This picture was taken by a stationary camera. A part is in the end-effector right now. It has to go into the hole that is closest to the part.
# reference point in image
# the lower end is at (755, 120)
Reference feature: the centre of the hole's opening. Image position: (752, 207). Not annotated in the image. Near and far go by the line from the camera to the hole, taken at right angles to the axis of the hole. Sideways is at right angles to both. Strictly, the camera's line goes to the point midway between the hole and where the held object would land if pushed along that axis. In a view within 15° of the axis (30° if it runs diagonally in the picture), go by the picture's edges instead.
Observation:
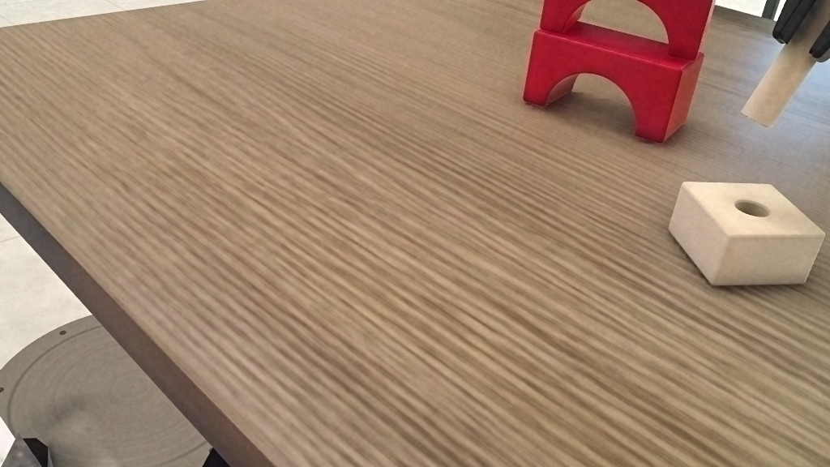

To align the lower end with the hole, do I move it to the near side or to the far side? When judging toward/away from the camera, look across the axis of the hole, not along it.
Near side

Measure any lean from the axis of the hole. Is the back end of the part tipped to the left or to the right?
right

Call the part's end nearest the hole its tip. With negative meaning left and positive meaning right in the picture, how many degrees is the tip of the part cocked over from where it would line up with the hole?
-14°

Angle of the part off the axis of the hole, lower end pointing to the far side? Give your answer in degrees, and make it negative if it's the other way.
-16

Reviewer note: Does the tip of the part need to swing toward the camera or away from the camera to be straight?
The tip needs to swing 16° away from the camera.

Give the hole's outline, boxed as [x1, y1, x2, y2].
[735, 199, 770, 215]

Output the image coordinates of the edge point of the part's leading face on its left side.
(740, 112)

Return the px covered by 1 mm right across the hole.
3.9

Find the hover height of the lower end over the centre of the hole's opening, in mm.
23.0 mm

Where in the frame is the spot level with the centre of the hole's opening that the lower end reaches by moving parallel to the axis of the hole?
(729, 195)
